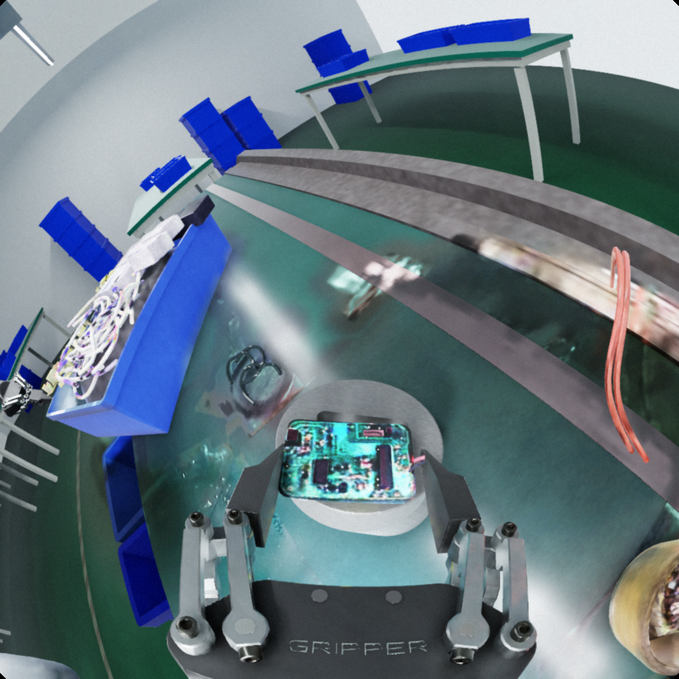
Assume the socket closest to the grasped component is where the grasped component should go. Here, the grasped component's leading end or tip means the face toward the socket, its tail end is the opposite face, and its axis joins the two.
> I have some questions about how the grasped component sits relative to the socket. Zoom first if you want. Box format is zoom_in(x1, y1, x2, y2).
zoom_in(210, 370, 490, 650)
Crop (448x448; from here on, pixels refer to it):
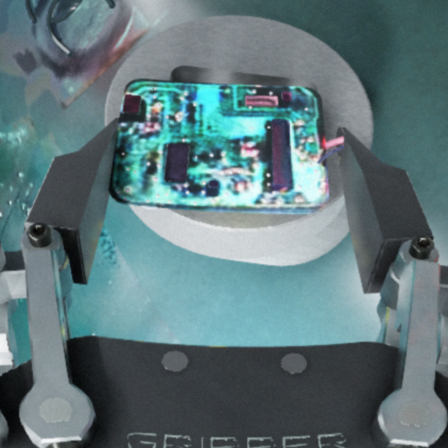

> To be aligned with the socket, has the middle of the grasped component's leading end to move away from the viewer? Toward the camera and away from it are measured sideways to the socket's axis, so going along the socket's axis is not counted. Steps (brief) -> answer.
Leading end at [221, 174], socket at [241, 106]
Gap along the axis ≈ 7.2 mm
Pushed straight in, it lands at [220, 184]
Its miss has a component of 79.8 px toward the viewer
Scale that way ≈ 2.29 px/mm
Offset = 79.8 / 2.29 = 34.8 mm
So: Yes

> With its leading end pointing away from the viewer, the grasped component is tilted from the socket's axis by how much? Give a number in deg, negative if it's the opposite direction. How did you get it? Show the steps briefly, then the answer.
If it were straight, the grasped component would be seen about 29° from end-on
It's seen about 23° from end-on
Its tail end leans 29 - 23 = 6° toward the viewer, so its leading end points away from the viewer
So: 6
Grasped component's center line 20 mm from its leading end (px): [224, 149]
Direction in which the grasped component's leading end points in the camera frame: [-0.02, 0.73, 0.68]
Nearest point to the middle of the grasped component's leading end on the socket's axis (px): [242, 95]
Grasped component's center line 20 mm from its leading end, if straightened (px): [225, 142]
